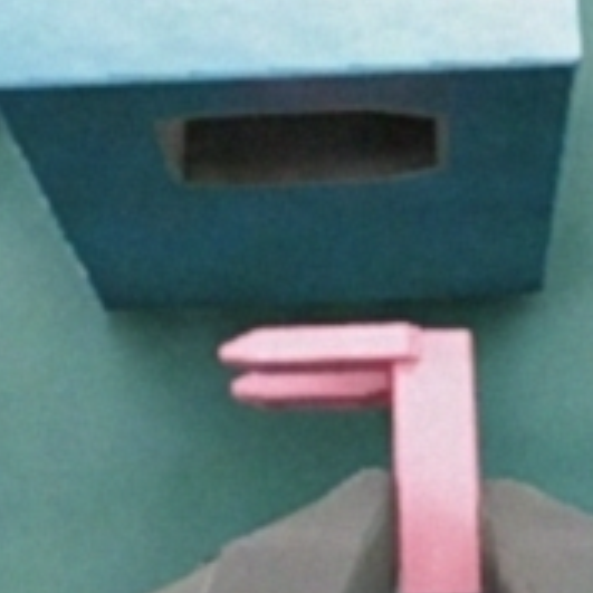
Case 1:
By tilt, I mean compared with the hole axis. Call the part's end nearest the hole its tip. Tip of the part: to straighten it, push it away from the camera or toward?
Toward

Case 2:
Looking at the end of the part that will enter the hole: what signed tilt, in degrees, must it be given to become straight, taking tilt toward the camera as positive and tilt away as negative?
3.6°

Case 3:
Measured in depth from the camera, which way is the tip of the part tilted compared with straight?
Away from the camera

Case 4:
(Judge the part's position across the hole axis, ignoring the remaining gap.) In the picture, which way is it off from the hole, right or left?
right

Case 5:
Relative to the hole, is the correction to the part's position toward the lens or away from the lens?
Toward the lens
